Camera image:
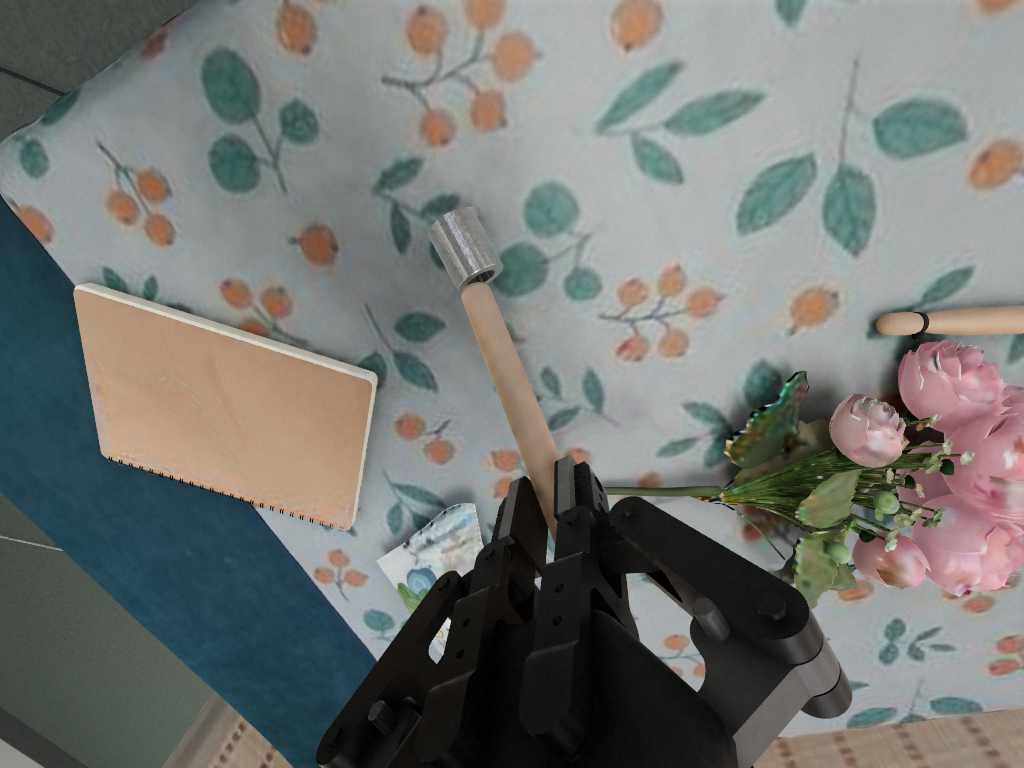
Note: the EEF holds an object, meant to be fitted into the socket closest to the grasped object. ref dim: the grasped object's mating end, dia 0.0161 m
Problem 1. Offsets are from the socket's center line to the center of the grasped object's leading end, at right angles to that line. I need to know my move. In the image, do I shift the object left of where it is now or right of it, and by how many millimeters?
Right of it, 6 mm

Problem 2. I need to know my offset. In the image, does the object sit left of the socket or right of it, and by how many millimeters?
Left of it, 6 mm

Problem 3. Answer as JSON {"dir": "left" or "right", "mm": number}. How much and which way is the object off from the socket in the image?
{"dir": "left", "mm": 6}

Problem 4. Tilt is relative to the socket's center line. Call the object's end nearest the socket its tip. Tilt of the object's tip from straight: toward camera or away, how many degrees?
Away, 20°

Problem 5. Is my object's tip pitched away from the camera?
Yes.

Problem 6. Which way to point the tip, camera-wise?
Toward the camera.

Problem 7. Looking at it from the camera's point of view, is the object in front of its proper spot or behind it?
front

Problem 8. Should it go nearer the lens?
No

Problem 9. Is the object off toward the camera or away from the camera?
toward the camera

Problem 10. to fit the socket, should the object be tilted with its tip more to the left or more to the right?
left

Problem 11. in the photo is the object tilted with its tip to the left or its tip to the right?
right

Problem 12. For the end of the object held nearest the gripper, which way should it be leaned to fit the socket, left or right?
right
